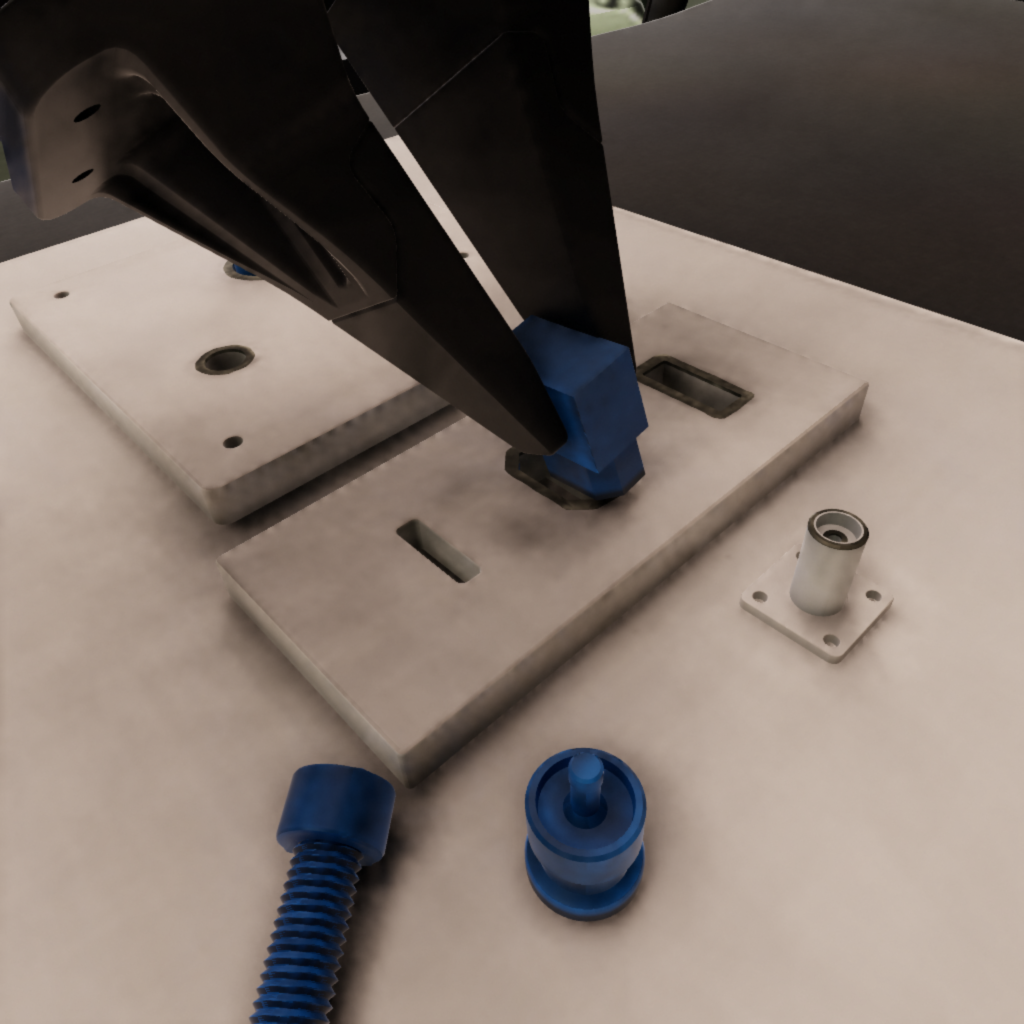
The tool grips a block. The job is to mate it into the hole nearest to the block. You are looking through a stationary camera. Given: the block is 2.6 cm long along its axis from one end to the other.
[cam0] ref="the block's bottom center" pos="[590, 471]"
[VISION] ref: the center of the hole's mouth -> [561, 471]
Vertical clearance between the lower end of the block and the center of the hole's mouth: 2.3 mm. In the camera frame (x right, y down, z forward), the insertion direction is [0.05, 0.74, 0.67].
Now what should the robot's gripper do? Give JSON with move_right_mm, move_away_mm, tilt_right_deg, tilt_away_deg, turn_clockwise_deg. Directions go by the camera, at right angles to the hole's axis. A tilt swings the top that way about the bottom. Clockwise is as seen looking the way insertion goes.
{"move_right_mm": -5.0, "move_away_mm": 3.0, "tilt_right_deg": 14, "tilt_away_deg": 5, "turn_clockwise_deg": 0}
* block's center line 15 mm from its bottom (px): [568, 405]
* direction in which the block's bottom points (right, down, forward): [0.30, 0.66, 0.69]
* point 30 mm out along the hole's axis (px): [560, 317]
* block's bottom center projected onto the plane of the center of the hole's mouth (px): [590, 482]
